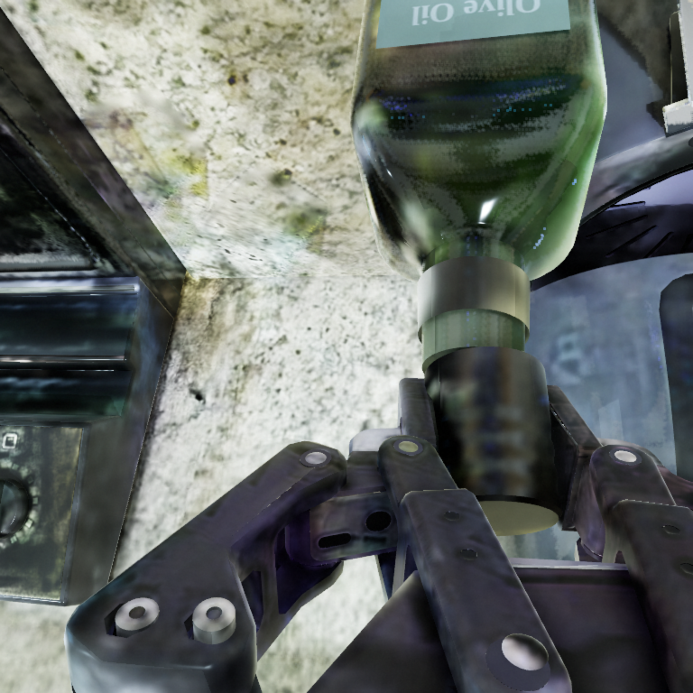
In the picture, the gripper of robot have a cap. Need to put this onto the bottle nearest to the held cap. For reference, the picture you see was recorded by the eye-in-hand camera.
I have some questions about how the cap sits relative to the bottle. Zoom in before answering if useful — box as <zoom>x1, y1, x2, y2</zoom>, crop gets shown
<zoom>340, 310, 620, 590</zoom>
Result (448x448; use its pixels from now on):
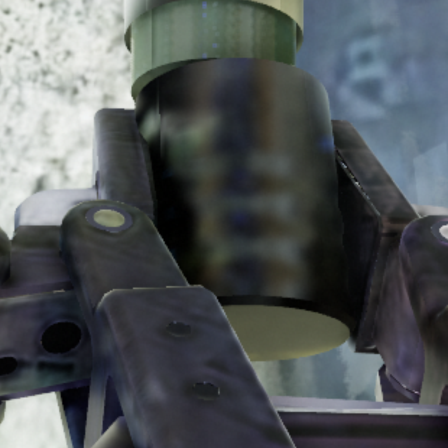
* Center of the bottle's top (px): x=212, y=95
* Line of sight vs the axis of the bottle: 65°
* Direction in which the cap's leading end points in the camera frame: [0.06, -0.85, 0.52]
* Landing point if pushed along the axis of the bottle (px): x=229, y=84
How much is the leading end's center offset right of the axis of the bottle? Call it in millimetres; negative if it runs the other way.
+2.8
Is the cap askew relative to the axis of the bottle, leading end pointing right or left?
Left
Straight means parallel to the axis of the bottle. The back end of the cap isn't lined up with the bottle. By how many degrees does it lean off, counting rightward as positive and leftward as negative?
+3°
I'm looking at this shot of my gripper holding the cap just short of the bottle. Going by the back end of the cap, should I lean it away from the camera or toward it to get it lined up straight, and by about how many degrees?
Away from the camera, 4°
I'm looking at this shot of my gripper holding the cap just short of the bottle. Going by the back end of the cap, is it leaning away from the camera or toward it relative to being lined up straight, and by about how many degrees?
Toward the camera, 4°
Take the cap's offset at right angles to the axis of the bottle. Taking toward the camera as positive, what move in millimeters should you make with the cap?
-4.2 mm
